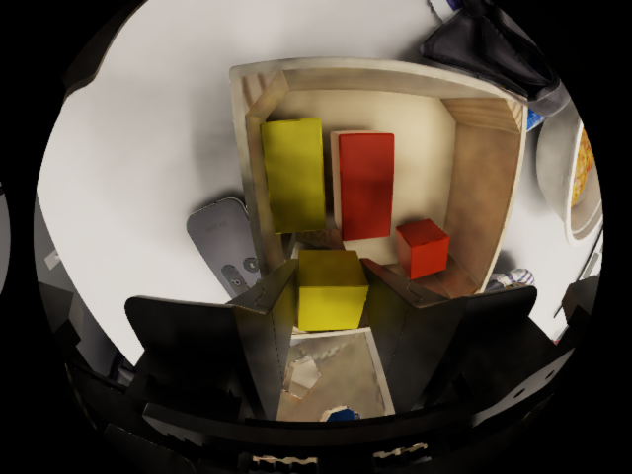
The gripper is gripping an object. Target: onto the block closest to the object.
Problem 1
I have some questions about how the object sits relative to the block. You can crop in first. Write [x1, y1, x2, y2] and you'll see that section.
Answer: [260, 210, 390, 340]
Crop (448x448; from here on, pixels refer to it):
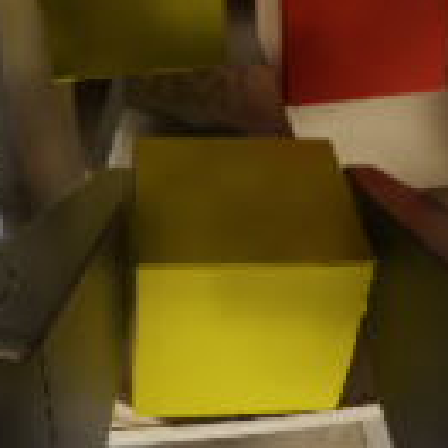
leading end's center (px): (225, 215)
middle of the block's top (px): (189, 197)
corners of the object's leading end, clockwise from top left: (132, 135), (331, 136), (303, 281), (129, 284)
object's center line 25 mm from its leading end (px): (246, 336)
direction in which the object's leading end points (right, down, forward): [-0.08, -0.50, 0.86]
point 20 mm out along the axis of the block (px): (198, 277)
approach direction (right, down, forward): [-0.07, -0.48, 0.87]
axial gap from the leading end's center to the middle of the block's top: 11.0 mm
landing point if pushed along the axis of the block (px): (218, 174)
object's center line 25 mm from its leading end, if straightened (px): (244, 332)

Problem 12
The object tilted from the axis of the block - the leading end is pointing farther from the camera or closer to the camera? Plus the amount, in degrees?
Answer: closer, 1.7 degrees

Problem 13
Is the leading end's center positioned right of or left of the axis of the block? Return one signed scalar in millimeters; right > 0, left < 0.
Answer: 5.3

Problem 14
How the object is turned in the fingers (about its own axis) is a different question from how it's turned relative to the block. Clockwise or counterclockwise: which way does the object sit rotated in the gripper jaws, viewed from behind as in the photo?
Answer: Clockwise

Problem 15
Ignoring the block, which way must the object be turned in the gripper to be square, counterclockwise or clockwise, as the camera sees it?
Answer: It must be turned counterclockwise in the gripper.

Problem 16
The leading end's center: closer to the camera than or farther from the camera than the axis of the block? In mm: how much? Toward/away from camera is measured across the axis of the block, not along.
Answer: closer, 3.8 mm

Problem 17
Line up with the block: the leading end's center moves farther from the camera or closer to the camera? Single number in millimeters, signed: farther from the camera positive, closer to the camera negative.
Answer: 3.8

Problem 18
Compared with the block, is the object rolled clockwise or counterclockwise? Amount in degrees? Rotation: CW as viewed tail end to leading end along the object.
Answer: counterclockwise, 12.8 degrees

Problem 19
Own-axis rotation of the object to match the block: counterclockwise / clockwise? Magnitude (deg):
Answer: clockwise, 12.8 degrees

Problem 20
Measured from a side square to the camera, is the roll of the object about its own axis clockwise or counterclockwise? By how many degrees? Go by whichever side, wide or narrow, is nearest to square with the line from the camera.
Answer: clockwise, 12.7 degrees
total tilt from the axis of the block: 1.7 degrees
